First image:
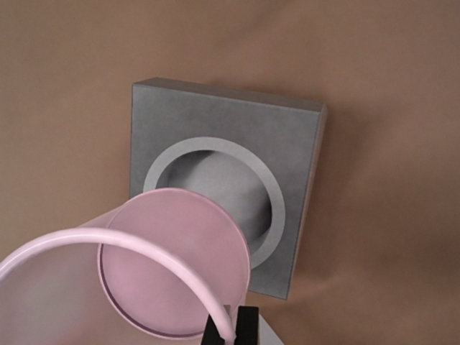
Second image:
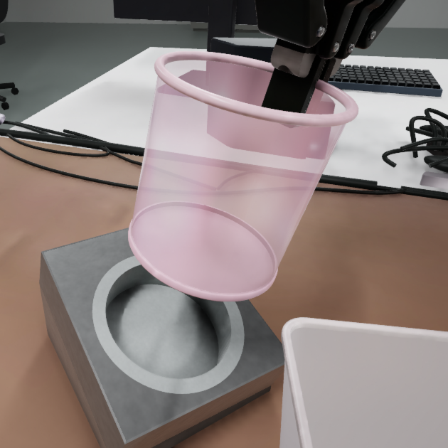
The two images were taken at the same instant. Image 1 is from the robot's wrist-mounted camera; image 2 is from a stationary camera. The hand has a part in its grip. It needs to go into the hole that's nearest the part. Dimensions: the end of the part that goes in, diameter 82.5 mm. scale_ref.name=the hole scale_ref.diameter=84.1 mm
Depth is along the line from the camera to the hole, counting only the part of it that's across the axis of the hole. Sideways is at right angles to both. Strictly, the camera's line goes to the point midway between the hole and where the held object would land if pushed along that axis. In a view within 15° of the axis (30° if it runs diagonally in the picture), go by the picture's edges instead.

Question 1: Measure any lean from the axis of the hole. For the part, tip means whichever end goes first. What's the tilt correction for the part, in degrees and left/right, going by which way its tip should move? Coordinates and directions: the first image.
8° right

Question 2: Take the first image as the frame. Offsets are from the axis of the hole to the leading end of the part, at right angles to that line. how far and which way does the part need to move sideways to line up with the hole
1.3 mm left

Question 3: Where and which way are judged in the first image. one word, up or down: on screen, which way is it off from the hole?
down

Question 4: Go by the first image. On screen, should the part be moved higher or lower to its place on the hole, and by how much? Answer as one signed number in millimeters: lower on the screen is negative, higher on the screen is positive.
+1.3 mm

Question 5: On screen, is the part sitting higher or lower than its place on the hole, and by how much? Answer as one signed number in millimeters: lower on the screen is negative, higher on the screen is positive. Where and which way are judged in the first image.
-1.3 mm

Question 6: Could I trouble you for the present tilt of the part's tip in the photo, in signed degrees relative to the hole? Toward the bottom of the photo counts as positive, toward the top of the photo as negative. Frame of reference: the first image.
+10°

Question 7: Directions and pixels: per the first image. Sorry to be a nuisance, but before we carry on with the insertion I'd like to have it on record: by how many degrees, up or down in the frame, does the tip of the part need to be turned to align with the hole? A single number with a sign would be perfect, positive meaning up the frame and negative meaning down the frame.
+10°
